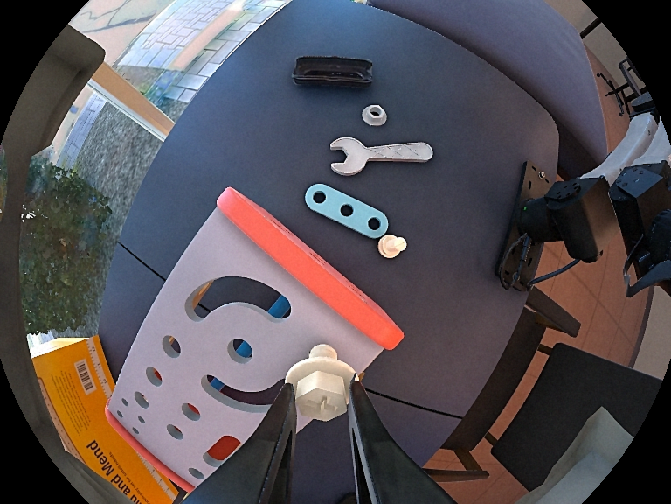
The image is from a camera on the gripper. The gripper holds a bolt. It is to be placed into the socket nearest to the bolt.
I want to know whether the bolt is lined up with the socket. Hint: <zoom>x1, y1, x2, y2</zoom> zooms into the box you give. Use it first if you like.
<zoom>230, 290, 370, 430</zoom>
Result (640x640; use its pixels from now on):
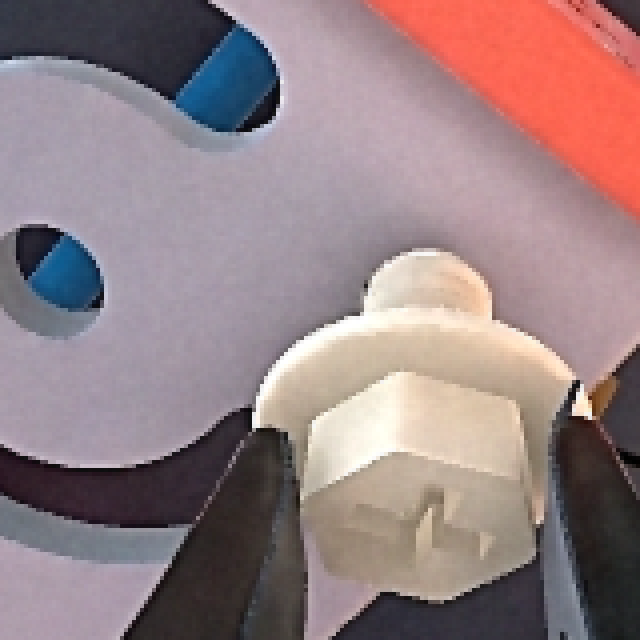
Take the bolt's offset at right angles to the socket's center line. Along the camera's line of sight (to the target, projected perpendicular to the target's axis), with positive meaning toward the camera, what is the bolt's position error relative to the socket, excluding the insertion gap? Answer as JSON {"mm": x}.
{"mm": 3.7}
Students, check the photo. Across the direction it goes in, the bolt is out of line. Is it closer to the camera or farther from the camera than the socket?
Closer
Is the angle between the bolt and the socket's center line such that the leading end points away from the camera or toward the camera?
Toward
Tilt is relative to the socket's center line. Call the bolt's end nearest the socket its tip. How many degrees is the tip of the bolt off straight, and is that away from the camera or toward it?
14°, toward the camera
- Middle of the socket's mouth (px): x=423, y=311
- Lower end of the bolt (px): x=425, y=289
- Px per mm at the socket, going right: 8.4
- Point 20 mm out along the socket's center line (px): x=417, y=386
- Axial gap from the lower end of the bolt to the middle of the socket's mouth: 2.0 mm
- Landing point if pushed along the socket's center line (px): x=425, y=283
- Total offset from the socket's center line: 3.7 mm
